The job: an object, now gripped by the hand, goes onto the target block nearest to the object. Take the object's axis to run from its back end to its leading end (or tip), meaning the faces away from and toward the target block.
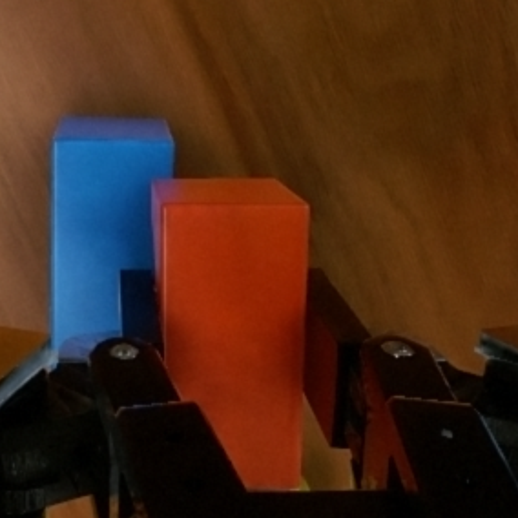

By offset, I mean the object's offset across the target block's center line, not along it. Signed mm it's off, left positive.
-23 mm

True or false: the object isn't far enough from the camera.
False

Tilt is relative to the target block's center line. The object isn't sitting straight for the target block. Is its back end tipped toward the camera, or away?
Toward

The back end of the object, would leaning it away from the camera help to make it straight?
Yes

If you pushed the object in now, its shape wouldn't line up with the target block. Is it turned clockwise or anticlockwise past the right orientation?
It's turned anticlockwise past it.
